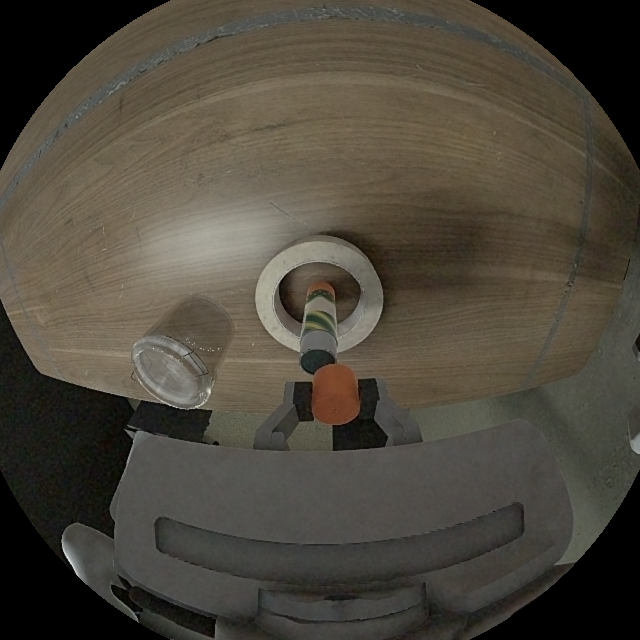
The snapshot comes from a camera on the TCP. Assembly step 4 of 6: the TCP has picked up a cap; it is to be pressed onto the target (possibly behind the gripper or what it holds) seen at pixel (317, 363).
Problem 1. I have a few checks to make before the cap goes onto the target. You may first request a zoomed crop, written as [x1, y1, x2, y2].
[250, 310, 390, 450]
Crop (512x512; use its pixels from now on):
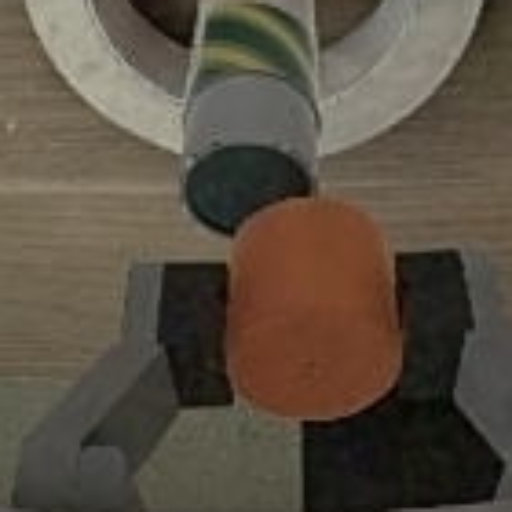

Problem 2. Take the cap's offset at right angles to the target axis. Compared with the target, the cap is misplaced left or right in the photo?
Right

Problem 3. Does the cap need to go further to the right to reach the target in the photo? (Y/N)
N

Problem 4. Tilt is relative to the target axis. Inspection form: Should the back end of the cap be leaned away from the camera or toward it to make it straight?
The back end should be leaned 5° away from the camera.

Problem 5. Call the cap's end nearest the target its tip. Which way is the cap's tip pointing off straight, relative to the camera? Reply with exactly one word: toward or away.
away

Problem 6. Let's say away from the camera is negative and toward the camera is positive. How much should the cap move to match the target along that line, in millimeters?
+4.7 mm

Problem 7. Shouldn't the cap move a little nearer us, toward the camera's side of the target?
Yes
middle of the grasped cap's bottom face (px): x=308, y=260
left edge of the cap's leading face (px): x=228, y=259
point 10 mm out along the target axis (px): x=246, y=234
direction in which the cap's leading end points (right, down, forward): [0.02, -0.45, 0.89]
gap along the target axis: 11.2 mm
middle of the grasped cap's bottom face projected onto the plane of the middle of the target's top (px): x=307, y=213
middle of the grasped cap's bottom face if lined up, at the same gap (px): x=246, y=239
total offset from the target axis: 11.2 mm
